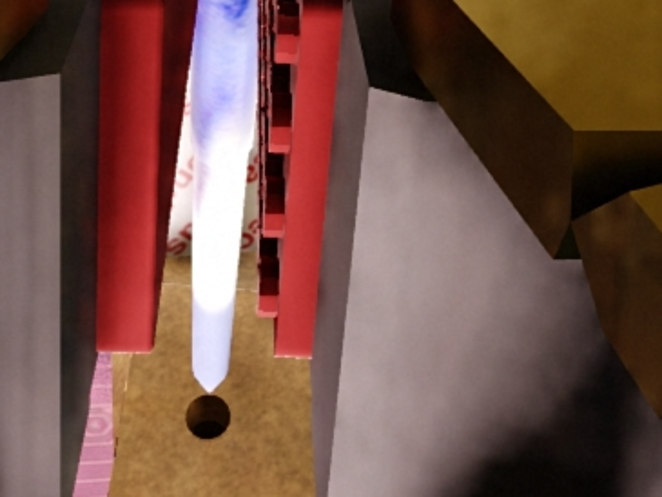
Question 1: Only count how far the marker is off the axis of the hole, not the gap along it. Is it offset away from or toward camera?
Away

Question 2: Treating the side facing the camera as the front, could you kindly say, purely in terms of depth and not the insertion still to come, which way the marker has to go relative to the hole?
Toward the front

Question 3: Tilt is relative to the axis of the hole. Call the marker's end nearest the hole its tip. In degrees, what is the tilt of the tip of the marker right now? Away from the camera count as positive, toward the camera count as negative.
+7.7°

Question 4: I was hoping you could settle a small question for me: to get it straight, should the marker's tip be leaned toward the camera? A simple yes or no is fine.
Yes

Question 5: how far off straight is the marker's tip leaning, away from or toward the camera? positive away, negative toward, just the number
+7.7°
